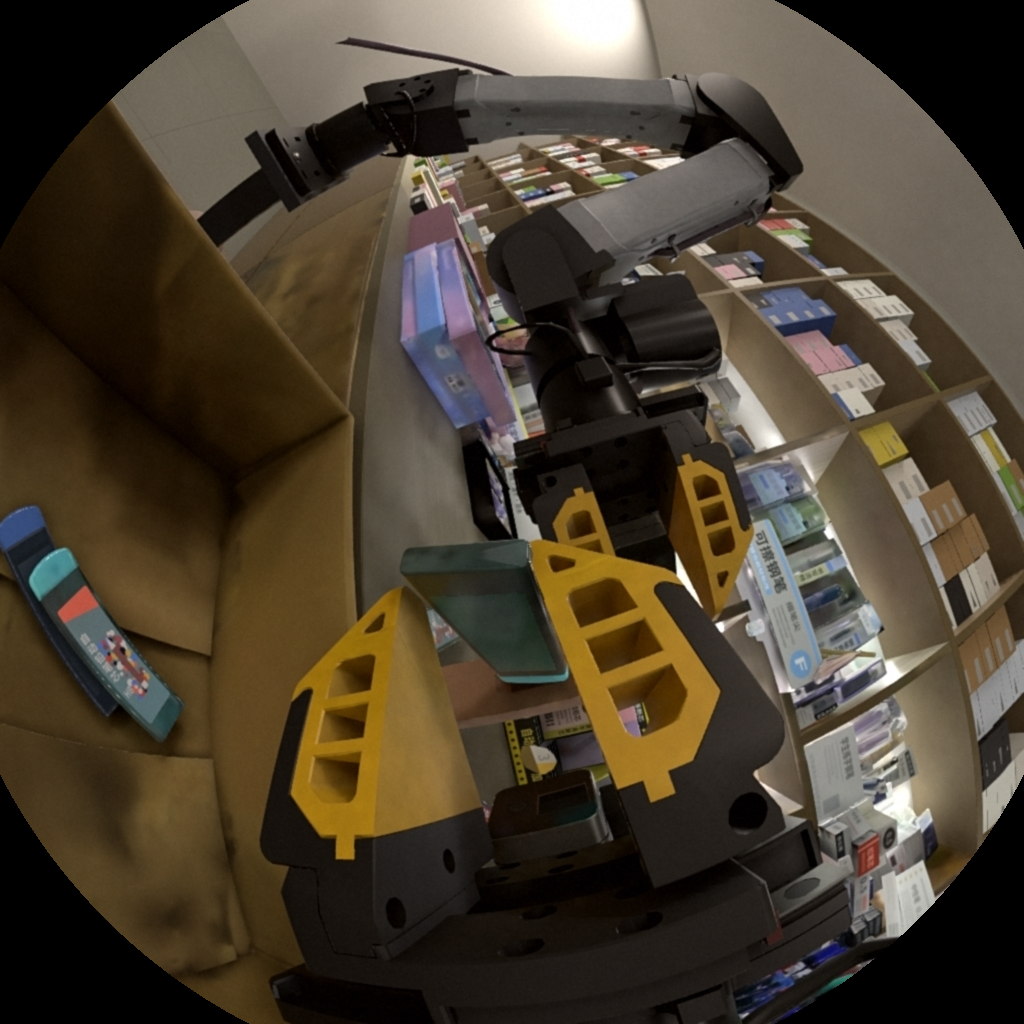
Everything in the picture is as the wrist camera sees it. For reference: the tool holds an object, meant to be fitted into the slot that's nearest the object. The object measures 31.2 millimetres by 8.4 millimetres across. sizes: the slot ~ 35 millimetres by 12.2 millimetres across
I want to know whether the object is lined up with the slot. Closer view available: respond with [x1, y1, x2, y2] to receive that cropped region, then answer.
[410, 500, 660, 750]
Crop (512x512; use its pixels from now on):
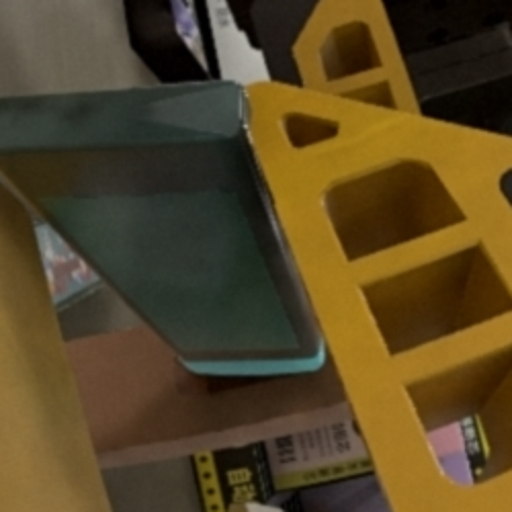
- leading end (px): (258, 358)
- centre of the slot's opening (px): (242, 362)
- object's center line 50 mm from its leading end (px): (216, 295)
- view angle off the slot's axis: 18°
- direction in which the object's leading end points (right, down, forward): [0.20, 0.59, 0.78]
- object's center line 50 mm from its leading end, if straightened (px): (189, 313)
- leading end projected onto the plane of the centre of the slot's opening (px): (267, 364)
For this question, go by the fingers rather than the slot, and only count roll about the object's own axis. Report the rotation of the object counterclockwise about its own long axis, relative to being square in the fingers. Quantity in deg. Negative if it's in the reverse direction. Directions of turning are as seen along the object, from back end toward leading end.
-16
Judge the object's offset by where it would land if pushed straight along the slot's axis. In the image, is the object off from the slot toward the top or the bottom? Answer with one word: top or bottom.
bottom
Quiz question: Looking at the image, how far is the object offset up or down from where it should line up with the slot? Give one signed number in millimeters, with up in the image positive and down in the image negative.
-0.9 mm
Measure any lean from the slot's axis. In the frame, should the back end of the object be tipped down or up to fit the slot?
down
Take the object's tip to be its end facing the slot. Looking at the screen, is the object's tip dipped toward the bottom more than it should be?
Yes
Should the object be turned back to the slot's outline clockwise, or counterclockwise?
counterclockwise
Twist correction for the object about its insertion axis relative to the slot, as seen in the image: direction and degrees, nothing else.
counterclockwise 11°
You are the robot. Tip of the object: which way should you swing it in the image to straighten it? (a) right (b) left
a
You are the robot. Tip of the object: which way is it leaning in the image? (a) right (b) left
b
